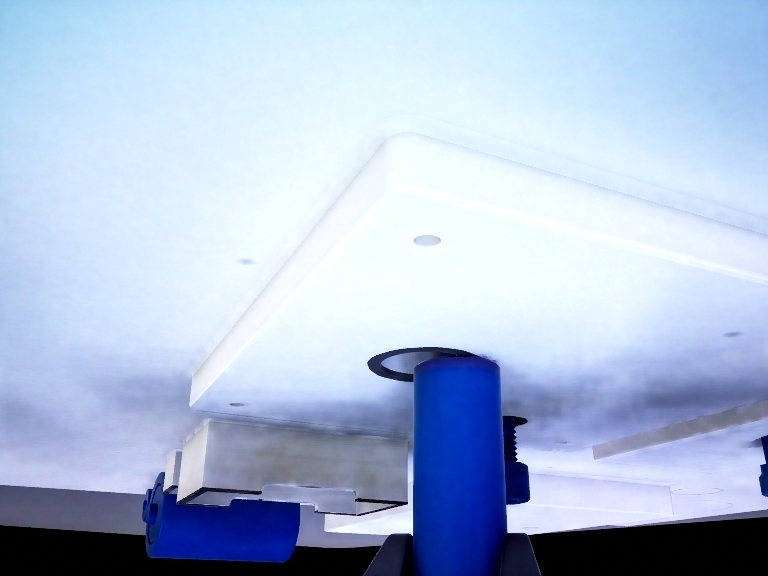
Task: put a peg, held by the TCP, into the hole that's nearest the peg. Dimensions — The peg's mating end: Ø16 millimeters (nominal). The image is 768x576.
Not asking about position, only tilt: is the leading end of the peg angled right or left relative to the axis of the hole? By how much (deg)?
0°

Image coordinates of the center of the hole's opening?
(425, 366)

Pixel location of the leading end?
(456, 367)

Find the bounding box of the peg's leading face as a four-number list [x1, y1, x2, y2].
[413, 354, 499, 379]

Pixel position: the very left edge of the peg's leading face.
(413, 368)

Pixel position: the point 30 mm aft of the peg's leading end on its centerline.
(461, 537)

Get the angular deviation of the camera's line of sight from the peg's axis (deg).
73°

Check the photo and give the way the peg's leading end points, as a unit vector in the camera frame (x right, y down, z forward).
[0.01, -0.92, 0.40]

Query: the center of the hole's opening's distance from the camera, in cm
13.7 cm

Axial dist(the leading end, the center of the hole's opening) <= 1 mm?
Yes

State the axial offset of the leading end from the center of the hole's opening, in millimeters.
0.4 mm
